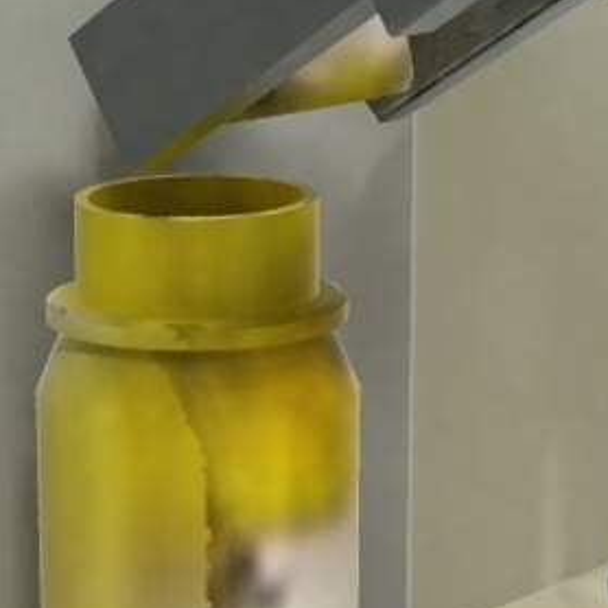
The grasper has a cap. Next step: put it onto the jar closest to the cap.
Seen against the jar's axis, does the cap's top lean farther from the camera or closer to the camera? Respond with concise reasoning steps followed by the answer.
If it were straight, the cap would be seen about 81° from end-on
It's seen about 88° from end-on
Its top leans 88 - 81 = 7° farther from the camera, so its lower end points closer to the camera
Final answer: Farther
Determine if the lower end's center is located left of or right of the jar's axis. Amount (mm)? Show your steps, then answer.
Lower end at (269, 112), jar at (196, 195)
Gap along the axis ≈ 7.3 mm
Pushed straight on, it lands at (269, 179)
Its miss has a component of 73.6 px right
Scale that way ≈ 9.36 px/mm
Offset = 73.6 / 9.36 = 7.9 mm
Final answer: Right, 7.9 mm
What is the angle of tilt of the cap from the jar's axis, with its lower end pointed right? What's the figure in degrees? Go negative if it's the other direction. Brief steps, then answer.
Lower end at (269, 112)
10 mm back along its center line: (255, 18)
If it were straight, that would be at (269, 18)
The difference has a component of 13.7 px left
At about 9.4 px/mm, that's 13.7 / 9.4 = 1.5 mm
Its top leans asin(1.5 / 10) = 9° that way, so its lower end points right
Final answer: +9
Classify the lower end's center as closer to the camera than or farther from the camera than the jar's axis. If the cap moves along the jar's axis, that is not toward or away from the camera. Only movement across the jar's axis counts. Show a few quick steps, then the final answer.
Lower end at (269, 112), jar at (196, 195)
Gap along the axis ≈ 7.3 mm
Pushed straight on, it lands at (269, 179)
Its miss has a component of 15.6 px farther from the camera
Scale that way ≈ 1.75 px/mm
Offset = 15.6 / 1.75 = 8.9 mm
Final answer: Farther
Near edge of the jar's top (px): (194, 220)
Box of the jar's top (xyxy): [74, 173, 319, 219]
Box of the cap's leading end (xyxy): [126, 87, 415, 136]
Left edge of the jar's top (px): (73, 197)
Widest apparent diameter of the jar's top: 245 px
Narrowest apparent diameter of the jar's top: 47 px
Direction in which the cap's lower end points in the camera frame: [0.16, 0.97, 0.20]
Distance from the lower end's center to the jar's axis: 11.9 mm
